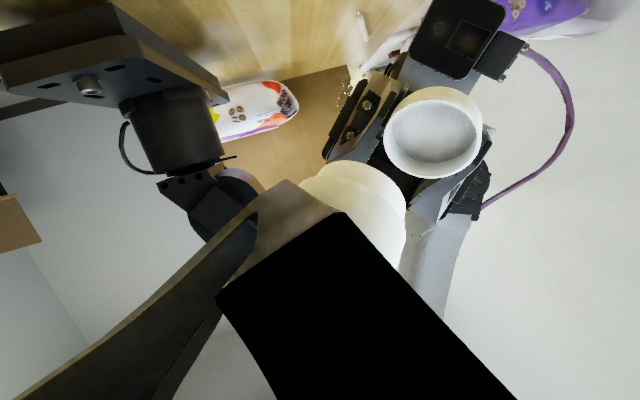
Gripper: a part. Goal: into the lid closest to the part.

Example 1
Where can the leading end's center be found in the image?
(358, 198)
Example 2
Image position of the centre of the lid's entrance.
(428, 143)
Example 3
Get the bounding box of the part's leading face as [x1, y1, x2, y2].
[316, 160, 405, 228]
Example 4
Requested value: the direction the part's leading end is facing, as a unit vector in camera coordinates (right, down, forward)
[0.45, -0.70, 0.55]
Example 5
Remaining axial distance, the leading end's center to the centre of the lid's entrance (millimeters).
35 mm
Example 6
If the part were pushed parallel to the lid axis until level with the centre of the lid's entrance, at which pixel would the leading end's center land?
(387, 138)
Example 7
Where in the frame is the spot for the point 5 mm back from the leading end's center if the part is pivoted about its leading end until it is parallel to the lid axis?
(352, 209)
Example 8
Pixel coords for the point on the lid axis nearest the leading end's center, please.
(408, 209)
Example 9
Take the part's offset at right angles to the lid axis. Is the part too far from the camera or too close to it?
Too far from the camera, by 3 mm.
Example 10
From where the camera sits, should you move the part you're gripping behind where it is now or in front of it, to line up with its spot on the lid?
In front
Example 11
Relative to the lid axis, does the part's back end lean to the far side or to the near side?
far side
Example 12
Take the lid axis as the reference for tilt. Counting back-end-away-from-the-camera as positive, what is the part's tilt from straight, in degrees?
4 degrees
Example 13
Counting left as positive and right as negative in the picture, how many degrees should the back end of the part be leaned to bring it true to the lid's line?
-2°
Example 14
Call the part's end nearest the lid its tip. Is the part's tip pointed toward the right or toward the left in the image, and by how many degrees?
Toward the right, 2°
